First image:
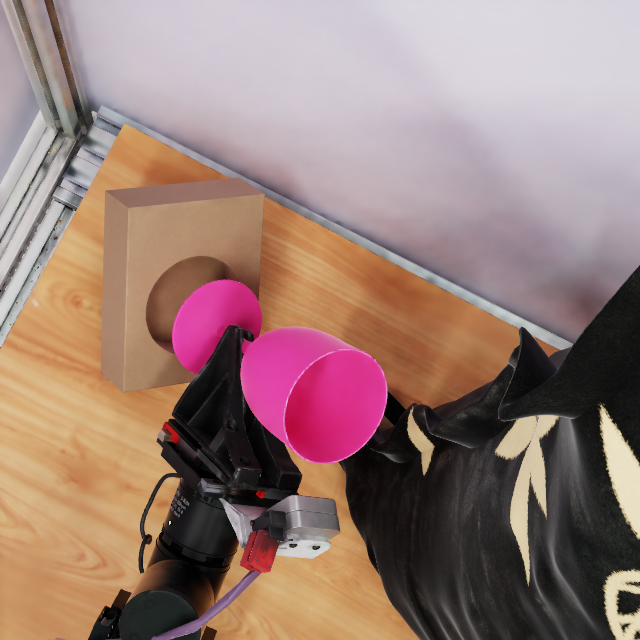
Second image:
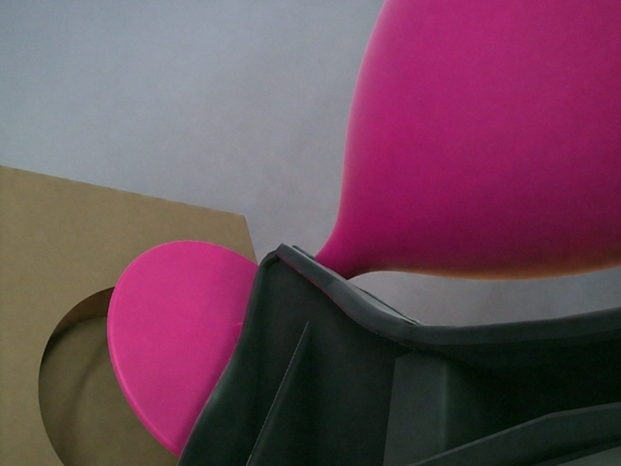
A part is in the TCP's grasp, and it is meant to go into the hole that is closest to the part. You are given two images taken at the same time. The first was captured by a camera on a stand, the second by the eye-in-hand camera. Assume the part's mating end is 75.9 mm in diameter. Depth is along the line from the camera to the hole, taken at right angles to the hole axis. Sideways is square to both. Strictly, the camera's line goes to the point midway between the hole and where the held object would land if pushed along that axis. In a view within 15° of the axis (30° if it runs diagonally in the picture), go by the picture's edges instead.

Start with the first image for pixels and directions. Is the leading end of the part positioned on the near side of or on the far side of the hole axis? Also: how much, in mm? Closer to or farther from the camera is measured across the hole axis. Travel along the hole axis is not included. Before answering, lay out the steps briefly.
The first image: leading end at (216, 327), hole at (194, 306)
The second image: leading end at (229, 350), hole at (164, 388)
Let g be the gap along the axis, d the offset away from the first image's camera, and s the offset downward in the first image
s ≈ 2.1 mm
In the first image it looks 23.2 mm out along the axis: 0.55 g + 0.84 d = 23.2
In the second image it looks 3.7 mm across the axis (down is positive): 0.97 d + 0.25 s = 3.7
Solving: g = 37.2 mm, d = 3.3 mm
Answer: far side, 3.3 mm
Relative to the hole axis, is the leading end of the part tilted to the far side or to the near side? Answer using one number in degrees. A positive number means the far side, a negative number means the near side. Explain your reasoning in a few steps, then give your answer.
Leading end at (216, 327)
50 mm back along its center line: (250, 349)
If it were straight, that would be at (247, 352)
The difference has a component of 0.9 px to the far side
At about 1.12 px/mm, that's 0.9 / 1.12 = 0.8 mm
Its back end leans asin(0.8 / 50) = 1° that way, so its leading end points to the near side
Answer: -1
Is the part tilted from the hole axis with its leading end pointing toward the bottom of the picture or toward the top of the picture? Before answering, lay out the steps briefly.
Leading end at (216, 327)
50 mm back along its center line: (250, 349)
If it were straight, that would be at (247, 352)
The difference has a component of 3.9 px toward the top of the picture
At about 1.39 px/mm, that's 3.9 / 1.39 = 2.8 mm
Its back end leans asin(2.8 / 50) = 3° that way, so its leading end points toward the bottom of the picture
Answer: down
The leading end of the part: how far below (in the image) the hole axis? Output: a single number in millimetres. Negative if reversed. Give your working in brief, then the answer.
Leading end at (216, 327), hole at (194, 306)
Gap along the axis ≈ 37.2 mm
Pushed straight in, it lands at (195, 310)
Its miss has a component of 2.8 px toward the bottom of the picture
Scale that way ≈ 1.31 px/mm
Offset = 2.8 / 1.31 = 2.1 mm
Answer: 2.1
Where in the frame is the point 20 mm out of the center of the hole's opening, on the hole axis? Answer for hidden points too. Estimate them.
(205, 315)
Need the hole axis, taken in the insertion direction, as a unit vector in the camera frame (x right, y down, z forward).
[-0.49, -0.35, 0.80]
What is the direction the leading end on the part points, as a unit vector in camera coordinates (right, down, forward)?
[-0.53, -0.31, 0.79]
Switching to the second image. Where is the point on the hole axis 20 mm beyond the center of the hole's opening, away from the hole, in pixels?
(194, 363)
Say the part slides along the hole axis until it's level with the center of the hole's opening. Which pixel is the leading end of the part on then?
(169, 399)
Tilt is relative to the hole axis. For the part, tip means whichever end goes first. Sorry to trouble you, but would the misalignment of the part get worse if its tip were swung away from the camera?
No
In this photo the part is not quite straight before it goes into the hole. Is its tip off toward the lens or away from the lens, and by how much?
Toward the lens, 3°
